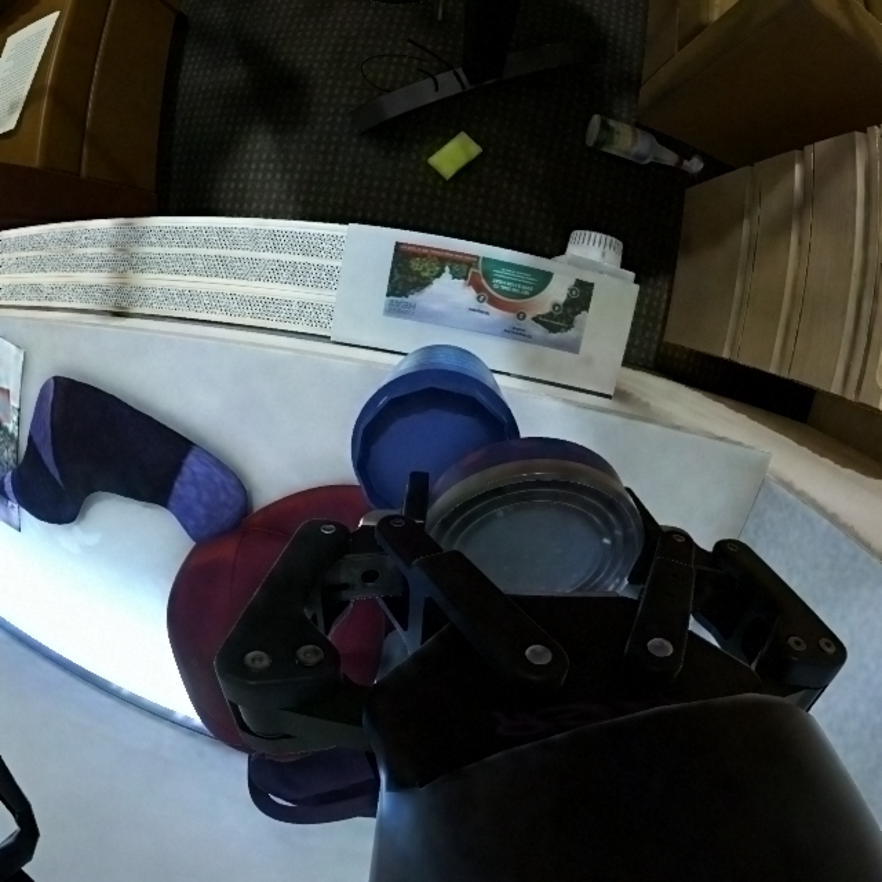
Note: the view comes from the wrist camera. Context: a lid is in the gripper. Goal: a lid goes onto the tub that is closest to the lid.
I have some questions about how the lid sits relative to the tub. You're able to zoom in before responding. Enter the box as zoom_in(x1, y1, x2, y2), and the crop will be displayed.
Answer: zoom_in(180, 160, 690, 670)
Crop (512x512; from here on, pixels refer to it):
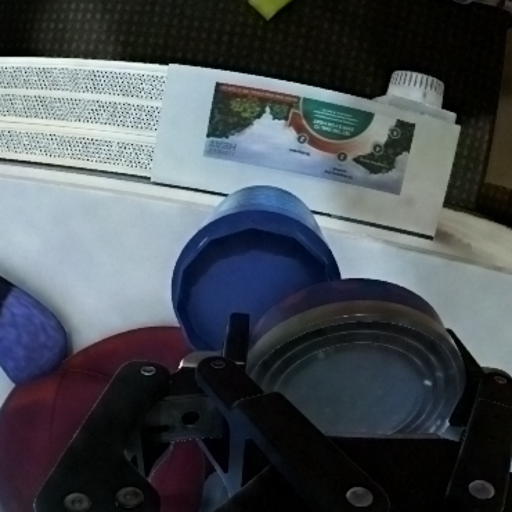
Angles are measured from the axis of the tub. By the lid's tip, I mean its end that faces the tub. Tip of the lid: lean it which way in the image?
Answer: Left
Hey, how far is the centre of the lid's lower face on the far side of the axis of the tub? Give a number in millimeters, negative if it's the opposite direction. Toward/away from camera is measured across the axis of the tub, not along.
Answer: 16
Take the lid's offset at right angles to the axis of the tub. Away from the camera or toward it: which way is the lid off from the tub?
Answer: away
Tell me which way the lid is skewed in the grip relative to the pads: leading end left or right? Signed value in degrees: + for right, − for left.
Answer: 0
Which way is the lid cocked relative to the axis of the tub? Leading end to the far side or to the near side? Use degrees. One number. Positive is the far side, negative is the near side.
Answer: -13
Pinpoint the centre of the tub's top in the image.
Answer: (254, 306)
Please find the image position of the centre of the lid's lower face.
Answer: (347, 367)
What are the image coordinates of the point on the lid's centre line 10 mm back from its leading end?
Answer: (350, 387)
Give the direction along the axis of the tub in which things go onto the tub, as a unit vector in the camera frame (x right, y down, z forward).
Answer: [0.02, -0.33, 0.94]
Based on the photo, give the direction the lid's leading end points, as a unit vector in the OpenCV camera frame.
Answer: [0.05, -0.53, 0.85]
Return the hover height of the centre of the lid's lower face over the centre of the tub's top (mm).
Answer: 28
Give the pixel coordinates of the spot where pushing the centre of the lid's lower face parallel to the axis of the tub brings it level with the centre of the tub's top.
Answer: (336, 332)
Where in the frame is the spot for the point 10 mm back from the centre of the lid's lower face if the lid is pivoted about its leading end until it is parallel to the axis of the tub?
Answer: (351, 382)
